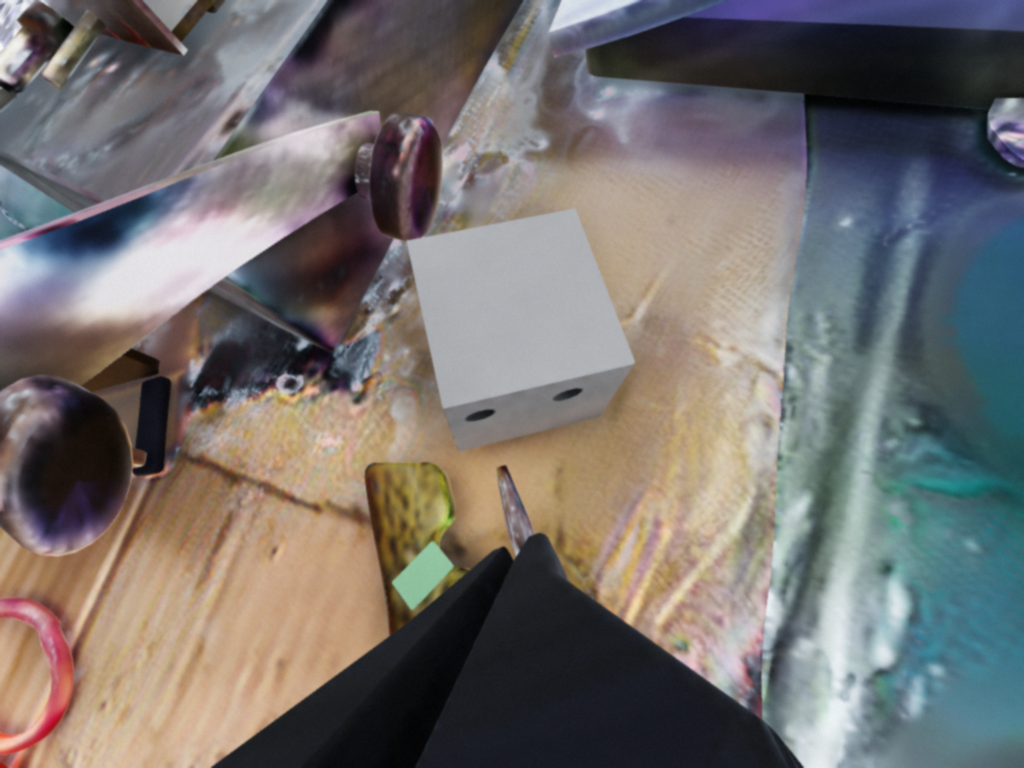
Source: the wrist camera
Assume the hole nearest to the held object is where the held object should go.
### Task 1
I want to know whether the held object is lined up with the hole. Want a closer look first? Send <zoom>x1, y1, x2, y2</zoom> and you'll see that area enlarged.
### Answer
<zoom>380, 370, 590, 580</zoom>
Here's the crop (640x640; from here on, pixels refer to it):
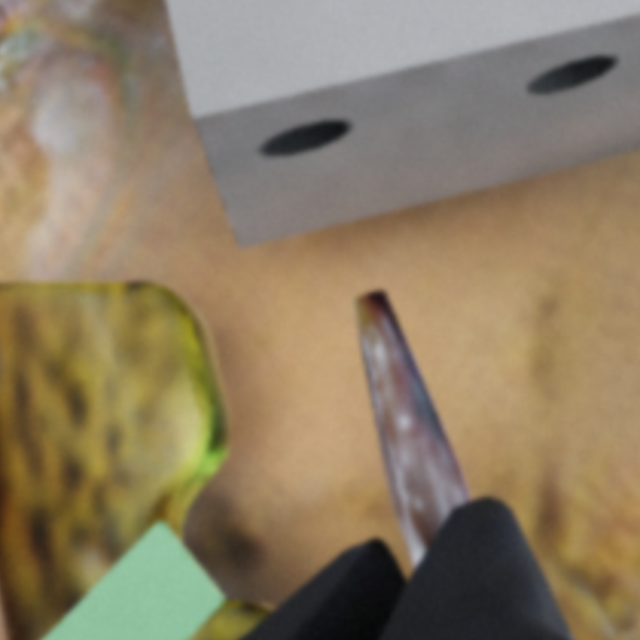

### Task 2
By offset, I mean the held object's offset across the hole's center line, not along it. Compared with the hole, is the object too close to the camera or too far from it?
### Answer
Too close

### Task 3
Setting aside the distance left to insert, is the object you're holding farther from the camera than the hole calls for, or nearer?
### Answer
Nearer
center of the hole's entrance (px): (305, 138)
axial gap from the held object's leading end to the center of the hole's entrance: 13.9 mm

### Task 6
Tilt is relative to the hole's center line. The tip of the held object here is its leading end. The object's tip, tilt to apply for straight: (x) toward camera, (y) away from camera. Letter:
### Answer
x

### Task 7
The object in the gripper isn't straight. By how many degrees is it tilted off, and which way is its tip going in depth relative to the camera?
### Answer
7.5°, tip away from the camera
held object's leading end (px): (368, 295)
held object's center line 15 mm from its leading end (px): (427, 489)
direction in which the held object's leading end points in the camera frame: [-0.29, -0.83, 0.47]
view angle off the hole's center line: 72.2 deg

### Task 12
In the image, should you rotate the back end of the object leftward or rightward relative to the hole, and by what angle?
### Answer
Leftward, 2.7°

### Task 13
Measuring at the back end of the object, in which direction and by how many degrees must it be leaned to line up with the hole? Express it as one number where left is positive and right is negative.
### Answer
+2.7°
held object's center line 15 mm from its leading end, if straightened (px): (418, 496)
